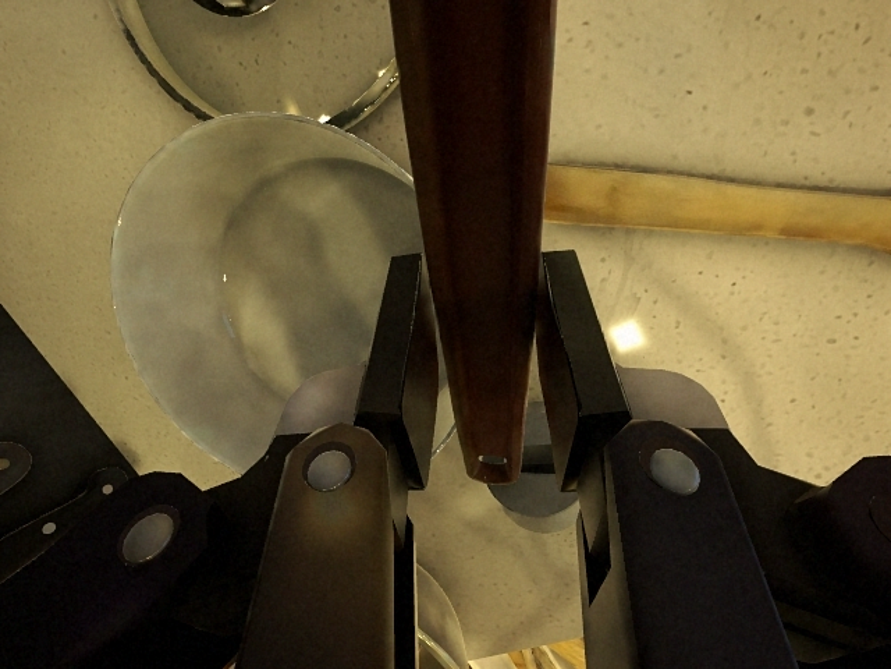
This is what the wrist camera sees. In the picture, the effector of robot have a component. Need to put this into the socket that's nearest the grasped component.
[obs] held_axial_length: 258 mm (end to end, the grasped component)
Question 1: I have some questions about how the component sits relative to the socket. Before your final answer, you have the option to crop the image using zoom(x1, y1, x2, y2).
zoom(360, 410, 570, 620)
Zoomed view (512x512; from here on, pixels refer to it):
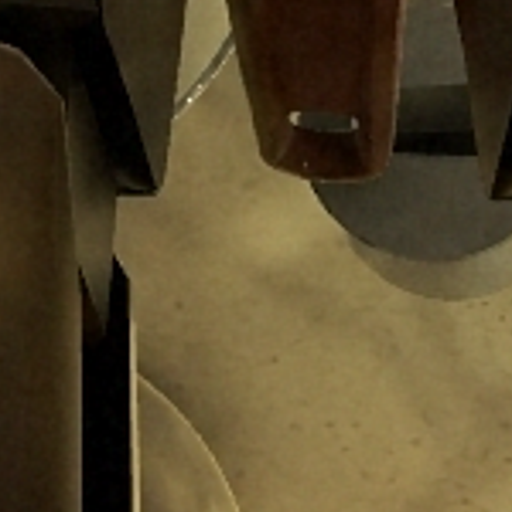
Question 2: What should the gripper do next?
Tilt the component's rear end 10 deg to the left and 4 deg away from the viewer, pivoting on its leading end. Move the component 18.3 mm to the right and 5.1 mm away from the viewer. Then slide it straight in.
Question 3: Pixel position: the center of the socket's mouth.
(426, 121)
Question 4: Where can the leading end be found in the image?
(325, 162)
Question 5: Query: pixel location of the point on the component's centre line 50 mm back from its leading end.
(321, 26)
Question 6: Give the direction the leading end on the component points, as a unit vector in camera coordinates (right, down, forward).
[0.10, 0.61, 0.79]
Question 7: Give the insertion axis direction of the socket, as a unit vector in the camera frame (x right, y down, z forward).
[0.28, 0.59, 0.76]
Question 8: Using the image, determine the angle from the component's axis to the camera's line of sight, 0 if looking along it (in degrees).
18 deg
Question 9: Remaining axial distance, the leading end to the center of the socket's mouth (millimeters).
14.3 mm
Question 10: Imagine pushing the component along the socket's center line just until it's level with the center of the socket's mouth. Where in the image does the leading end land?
(341, 189)
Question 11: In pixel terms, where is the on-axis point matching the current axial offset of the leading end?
(416, 90)
